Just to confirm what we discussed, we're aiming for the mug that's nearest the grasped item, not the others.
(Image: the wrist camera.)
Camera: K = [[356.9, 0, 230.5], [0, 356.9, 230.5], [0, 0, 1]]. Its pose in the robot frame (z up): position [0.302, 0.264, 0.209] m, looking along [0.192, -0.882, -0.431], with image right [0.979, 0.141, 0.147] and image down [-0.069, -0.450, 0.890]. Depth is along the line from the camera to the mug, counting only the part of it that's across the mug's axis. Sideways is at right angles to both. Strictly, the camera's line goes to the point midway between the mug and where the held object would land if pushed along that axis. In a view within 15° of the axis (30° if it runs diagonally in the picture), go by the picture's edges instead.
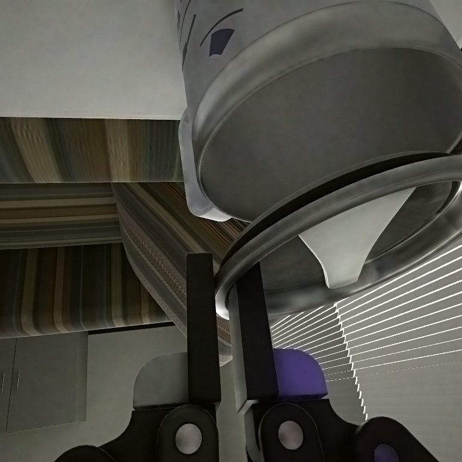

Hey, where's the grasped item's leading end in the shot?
(336, 235)
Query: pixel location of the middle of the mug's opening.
(329, 163)
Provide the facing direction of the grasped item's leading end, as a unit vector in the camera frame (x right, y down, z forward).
[-0.30, -0.84, 0.46]
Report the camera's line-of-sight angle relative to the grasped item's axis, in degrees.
69.8°
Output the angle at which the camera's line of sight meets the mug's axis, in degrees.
57.9°
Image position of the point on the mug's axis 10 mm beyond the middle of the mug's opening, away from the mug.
(337, 188)
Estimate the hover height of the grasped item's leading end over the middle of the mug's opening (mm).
23 mm
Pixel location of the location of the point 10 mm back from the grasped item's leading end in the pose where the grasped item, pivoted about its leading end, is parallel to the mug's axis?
(345, 264)
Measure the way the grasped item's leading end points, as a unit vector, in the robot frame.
[-0.14, -0.07, -0.99]
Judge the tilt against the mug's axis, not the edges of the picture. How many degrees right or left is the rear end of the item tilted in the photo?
9.1° right.
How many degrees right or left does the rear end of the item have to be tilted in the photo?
9.1° left.
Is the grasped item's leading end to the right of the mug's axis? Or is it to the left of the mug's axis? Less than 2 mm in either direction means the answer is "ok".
Left
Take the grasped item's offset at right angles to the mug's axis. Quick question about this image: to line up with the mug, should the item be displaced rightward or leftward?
It should be displaced rightward.
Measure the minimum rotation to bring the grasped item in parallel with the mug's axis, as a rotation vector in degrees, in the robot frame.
[4, -8, 0]
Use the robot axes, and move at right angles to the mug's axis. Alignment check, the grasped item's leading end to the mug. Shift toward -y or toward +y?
+y
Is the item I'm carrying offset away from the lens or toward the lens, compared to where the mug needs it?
It's offset away from the lens.
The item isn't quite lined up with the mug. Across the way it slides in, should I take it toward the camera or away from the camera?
toward
